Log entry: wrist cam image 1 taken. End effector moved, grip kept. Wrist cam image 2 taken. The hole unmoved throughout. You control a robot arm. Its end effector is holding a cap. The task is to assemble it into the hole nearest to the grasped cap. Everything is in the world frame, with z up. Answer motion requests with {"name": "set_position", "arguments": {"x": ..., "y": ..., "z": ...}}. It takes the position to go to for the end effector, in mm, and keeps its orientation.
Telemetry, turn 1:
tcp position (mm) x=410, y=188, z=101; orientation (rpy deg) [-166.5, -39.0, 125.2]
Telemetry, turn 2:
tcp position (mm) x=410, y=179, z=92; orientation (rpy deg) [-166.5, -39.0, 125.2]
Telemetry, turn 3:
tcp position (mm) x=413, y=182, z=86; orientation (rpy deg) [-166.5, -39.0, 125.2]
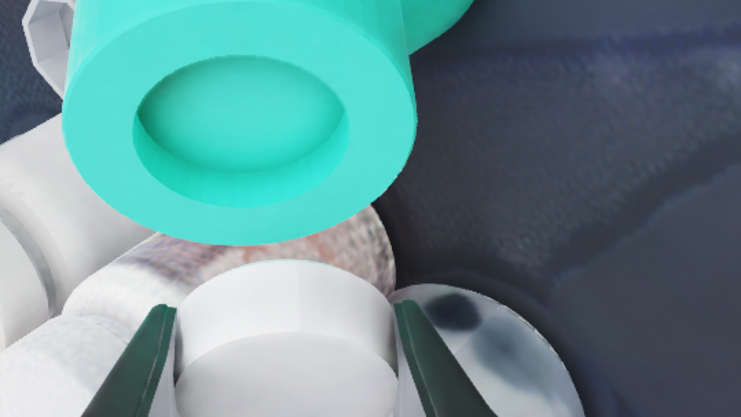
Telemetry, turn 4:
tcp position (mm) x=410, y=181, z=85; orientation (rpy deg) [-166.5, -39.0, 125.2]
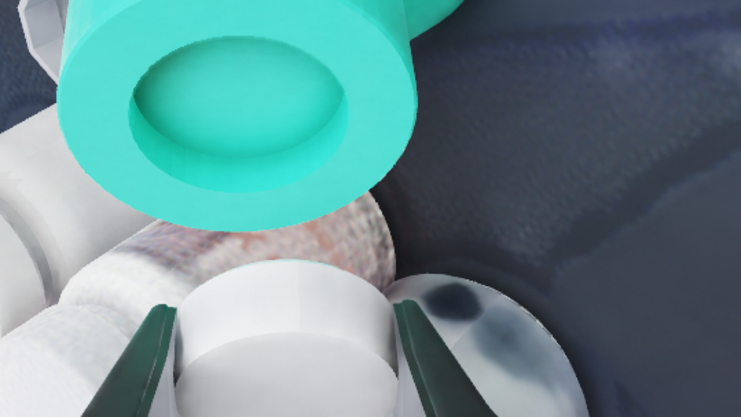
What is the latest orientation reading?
[-166.5, -39.0, 125.2]
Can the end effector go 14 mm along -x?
{"name": "set_position", "arguments": {"x": 396, "y": 181, "z": 85}}
